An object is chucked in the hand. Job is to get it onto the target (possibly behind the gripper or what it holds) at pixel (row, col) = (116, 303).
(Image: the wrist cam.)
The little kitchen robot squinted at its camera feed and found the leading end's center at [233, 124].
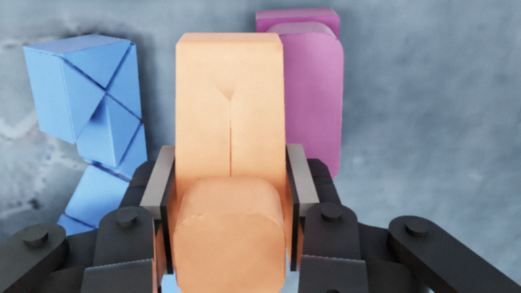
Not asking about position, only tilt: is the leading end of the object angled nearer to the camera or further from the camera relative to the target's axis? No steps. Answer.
Further
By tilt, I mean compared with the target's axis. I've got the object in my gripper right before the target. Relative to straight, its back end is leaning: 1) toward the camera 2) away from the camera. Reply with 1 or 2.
1
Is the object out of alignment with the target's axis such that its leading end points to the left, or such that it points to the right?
Left
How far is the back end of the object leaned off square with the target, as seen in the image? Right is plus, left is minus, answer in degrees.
2°
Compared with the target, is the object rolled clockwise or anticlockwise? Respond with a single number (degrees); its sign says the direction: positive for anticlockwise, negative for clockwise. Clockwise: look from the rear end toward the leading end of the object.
-2
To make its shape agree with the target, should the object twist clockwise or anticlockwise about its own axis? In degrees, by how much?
2° anticlockwise
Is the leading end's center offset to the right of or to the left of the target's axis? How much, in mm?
25 mm left
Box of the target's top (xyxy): [260, 31, 346, 189]
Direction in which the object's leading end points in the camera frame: [-0.04, -0.38, 0.92]
